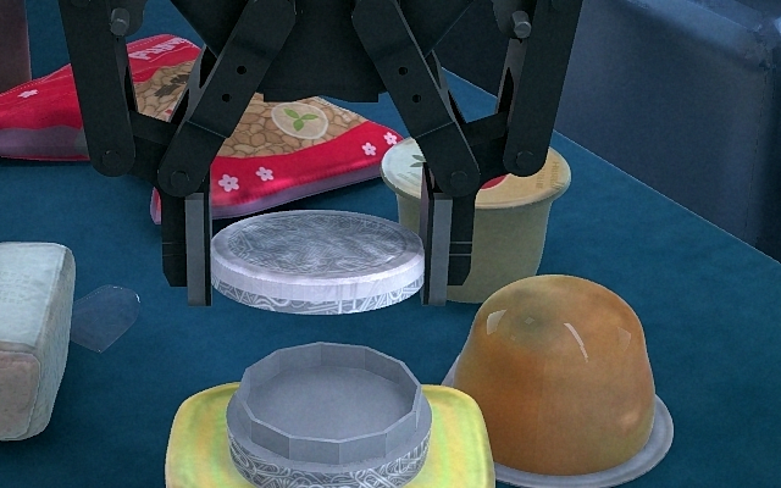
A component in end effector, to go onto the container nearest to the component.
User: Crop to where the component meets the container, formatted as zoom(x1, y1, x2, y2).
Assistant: zoom(120, 98, 510, 488)
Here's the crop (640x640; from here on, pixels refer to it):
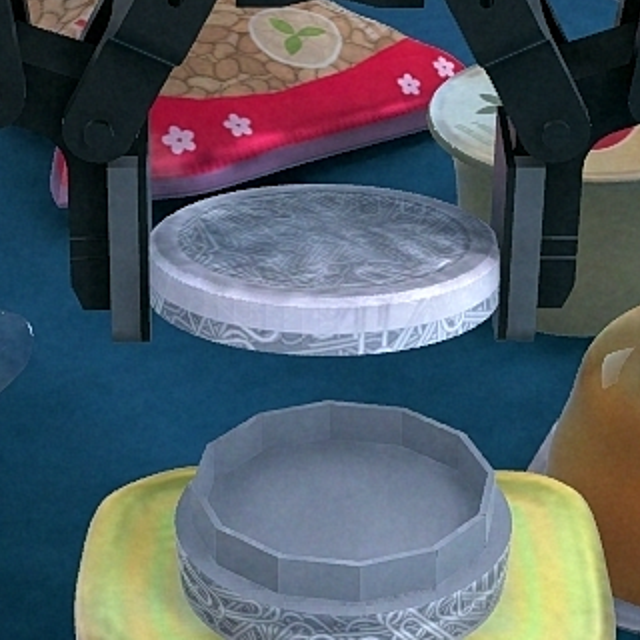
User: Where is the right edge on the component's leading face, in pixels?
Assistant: (499, 292)
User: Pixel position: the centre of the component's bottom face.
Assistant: (324, 290)
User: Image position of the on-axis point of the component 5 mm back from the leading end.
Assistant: (324, 263)
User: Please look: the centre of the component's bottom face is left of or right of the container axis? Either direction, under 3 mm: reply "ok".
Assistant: left
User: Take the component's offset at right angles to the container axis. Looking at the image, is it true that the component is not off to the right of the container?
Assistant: Yes
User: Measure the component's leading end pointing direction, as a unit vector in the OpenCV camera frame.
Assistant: [-0.02, 0.94, 0.33]
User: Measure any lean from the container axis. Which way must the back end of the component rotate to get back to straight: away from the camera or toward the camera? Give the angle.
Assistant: Toward the camera, 8°
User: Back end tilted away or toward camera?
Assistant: away
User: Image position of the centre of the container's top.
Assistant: (344, 479)
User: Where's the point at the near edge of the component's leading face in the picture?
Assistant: (322, 355)
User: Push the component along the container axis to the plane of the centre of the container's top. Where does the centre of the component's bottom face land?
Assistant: (322, 478)
